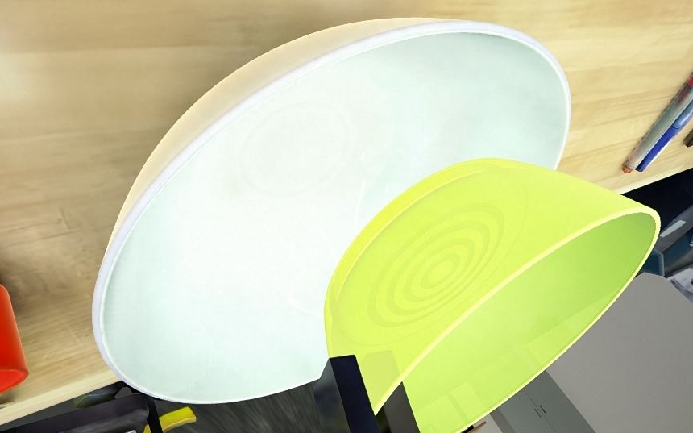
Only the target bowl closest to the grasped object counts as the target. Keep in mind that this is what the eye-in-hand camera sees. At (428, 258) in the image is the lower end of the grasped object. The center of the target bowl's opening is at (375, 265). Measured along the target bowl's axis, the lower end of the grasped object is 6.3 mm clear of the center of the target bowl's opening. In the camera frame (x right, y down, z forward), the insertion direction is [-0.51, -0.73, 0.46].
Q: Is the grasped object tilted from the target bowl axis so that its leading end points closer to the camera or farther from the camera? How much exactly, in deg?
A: Farther, 5 degrees
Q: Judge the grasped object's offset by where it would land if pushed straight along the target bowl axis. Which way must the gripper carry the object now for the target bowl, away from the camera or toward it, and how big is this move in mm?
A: Toward the camera, 9.2 mm.
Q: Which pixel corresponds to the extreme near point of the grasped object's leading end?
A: (391, 196)
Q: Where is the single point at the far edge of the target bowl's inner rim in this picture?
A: (423, 319)
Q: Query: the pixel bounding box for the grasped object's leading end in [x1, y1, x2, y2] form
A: [323, 156, 519, 337]
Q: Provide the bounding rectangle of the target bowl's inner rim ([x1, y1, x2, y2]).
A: [104, 32, 564, 398]
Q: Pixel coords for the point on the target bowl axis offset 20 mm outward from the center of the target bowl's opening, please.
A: (403, 307)
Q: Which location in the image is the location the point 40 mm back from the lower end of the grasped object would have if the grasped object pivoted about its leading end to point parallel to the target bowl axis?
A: (494, 344)
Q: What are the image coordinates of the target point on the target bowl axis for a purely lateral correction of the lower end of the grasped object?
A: (383, 277)
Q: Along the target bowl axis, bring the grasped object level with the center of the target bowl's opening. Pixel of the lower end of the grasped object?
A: (419, 246)
